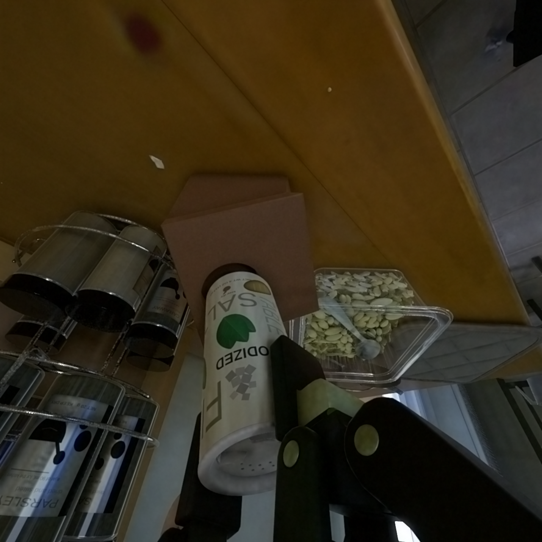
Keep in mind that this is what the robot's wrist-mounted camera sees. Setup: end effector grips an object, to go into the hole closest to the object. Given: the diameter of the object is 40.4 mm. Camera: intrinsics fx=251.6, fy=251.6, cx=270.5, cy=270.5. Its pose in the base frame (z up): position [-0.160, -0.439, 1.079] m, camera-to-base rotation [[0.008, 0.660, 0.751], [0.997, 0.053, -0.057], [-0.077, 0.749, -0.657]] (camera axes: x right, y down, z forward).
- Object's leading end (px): [239, 298]
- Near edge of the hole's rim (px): [221, 265]
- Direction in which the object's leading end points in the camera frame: [-0.19, -0.47, 0.86]
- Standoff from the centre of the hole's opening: 8 mm
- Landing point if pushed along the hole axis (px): [237, 293]
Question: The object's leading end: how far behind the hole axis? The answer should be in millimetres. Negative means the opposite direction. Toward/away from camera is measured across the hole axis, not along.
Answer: +1
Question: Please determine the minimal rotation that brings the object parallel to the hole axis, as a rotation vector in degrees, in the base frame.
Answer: [-6, -10, 1]
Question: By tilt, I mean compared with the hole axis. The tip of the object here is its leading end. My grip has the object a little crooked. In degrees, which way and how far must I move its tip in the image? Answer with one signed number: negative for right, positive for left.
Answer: 9°
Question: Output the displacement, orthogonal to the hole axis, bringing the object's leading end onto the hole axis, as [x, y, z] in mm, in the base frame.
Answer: [-0.6, -2.2, 0.6]
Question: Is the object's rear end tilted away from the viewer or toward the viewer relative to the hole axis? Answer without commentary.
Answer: Away
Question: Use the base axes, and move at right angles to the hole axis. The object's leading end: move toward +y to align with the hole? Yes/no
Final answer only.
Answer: No
